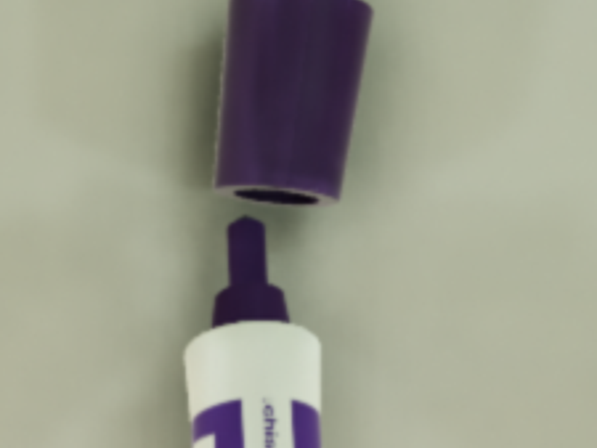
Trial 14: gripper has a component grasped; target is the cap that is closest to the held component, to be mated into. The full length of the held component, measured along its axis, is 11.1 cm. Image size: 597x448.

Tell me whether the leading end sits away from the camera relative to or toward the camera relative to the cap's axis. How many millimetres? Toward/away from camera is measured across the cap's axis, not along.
Unclear from this view: somewhere between 7.0 mm toward and 4.0 mm away. I'd look again from closer, or from another side.
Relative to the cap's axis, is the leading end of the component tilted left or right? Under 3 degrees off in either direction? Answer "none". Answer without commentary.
left
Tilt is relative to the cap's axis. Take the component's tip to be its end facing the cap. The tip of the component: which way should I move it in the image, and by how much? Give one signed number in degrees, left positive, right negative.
-9°
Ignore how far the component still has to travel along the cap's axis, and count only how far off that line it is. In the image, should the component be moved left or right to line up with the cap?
Right
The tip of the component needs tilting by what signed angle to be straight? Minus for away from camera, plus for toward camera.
+22°
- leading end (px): [245, 214]
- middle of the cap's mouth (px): [276, 197]
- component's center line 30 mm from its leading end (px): [255, 429]
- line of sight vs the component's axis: 61 degrees
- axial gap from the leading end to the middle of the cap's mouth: 2.6 mm
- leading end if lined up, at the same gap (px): [273, 217]
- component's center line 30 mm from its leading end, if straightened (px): [216, 444]
